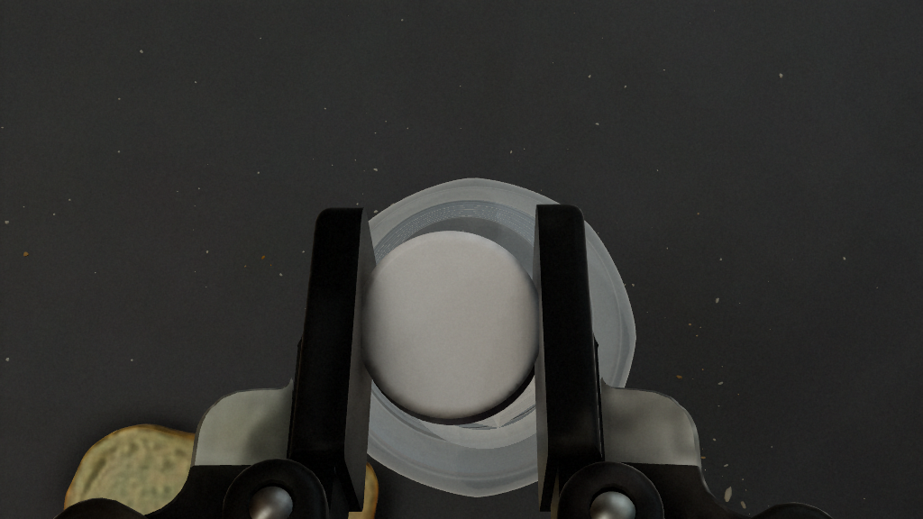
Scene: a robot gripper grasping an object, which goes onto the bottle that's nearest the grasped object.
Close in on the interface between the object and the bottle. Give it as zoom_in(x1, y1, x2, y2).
zoom_in(270, 159, 630, 519)
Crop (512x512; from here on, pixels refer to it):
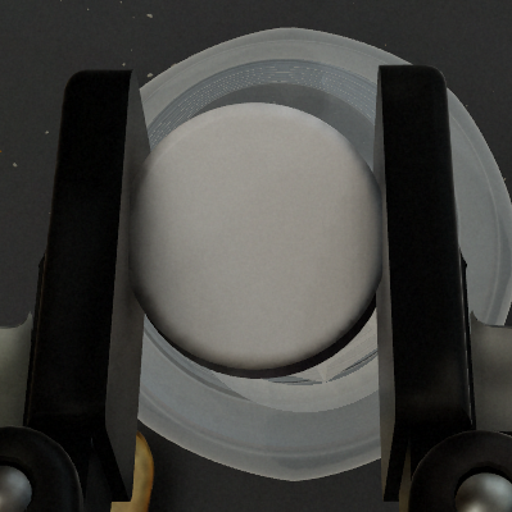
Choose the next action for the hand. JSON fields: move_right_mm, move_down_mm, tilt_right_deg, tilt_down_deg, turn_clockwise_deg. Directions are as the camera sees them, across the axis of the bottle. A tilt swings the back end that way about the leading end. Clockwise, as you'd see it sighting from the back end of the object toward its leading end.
{"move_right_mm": 5.0, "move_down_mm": 4.1, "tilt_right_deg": 2, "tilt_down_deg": 8, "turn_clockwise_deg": 0}
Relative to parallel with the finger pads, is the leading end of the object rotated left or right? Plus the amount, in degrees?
0°
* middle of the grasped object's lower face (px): (259, 246)
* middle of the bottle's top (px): (305, 283)
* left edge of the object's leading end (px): (128, 247)
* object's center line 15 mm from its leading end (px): (254, 234)
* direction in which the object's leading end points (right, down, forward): [0.02, 0.15, 0.99]
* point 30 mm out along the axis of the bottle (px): (316, 312)
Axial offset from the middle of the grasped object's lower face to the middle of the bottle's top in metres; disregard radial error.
Hard to tell from nearly end-on: about 0.0000 to 0.0150 m. A side view would help.
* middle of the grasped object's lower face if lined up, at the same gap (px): (306, 285)
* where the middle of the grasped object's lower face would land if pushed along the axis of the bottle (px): (259, 245)
